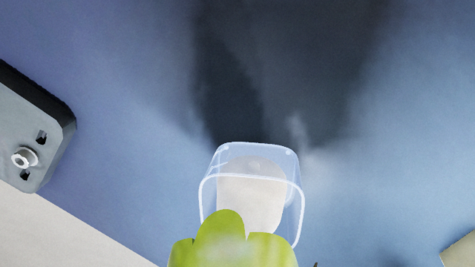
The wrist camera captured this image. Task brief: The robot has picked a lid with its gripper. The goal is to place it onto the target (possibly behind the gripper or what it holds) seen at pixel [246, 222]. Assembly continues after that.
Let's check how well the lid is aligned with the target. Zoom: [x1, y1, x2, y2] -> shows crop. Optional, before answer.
[210, 127, 350, 267]
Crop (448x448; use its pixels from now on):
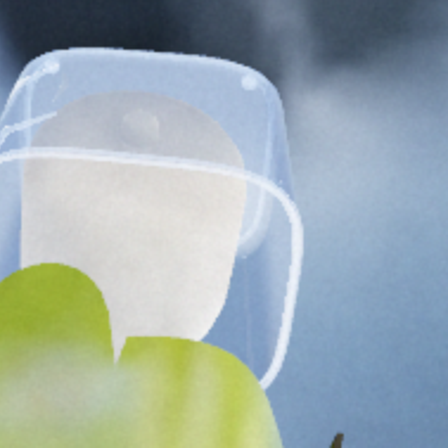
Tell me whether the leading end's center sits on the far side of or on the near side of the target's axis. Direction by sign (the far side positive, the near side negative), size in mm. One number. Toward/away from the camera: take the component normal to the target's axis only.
-2
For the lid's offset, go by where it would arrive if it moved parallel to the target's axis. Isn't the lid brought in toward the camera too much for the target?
Yes
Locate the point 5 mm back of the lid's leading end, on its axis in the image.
[97, 417]
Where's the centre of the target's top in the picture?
[117, 305]
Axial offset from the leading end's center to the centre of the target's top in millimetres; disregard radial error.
14 mm
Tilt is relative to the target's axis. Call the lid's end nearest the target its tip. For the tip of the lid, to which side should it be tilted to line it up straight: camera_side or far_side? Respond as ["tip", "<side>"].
["tip", "far_side"]
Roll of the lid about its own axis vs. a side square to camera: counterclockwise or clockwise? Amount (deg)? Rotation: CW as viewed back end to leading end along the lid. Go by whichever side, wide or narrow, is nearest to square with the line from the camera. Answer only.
Counterclockwise, 18°
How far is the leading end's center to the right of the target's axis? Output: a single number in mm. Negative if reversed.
-1
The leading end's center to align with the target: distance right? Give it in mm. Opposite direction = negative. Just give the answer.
1
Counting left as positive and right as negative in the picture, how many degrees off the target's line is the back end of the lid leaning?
-5°
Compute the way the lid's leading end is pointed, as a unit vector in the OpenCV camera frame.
[0.08, -0.61, 0.79]
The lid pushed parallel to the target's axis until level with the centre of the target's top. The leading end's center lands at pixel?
[113, 292]
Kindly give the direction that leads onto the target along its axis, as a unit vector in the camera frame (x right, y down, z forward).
[0.15, -0.48, 0.86]
